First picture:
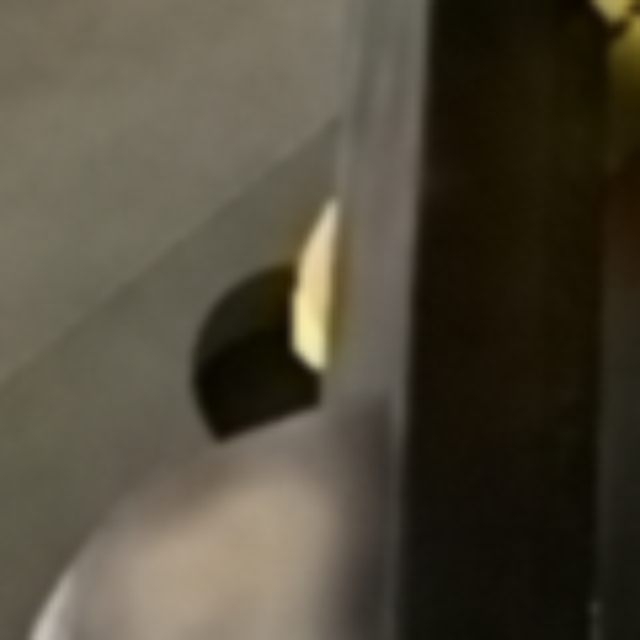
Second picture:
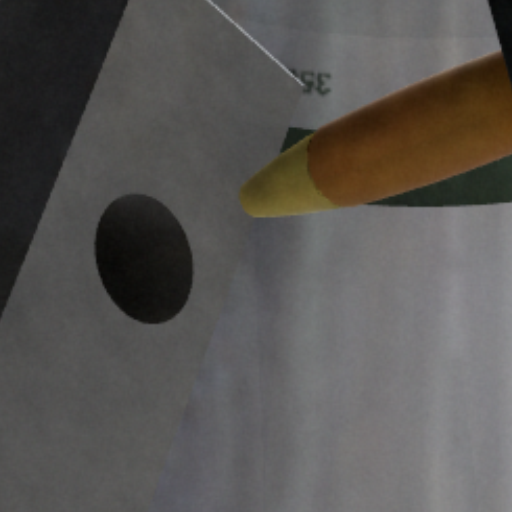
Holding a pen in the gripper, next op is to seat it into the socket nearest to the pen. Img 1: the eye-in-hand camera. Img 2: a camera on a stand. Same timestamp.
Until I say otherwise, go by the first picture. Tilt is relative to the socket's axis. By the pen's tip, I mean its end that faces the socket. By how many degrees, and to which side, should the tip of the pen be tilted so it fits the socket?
6° to the right
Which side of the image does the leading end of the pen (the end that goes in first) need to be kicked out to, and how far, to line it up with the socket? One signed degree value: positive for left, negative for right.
-6°
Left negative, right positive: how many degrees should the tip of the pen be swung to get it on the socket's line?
6°
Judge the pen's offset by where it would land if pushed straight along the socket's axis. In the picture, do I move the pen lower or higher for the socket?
Move it higher in the picture.
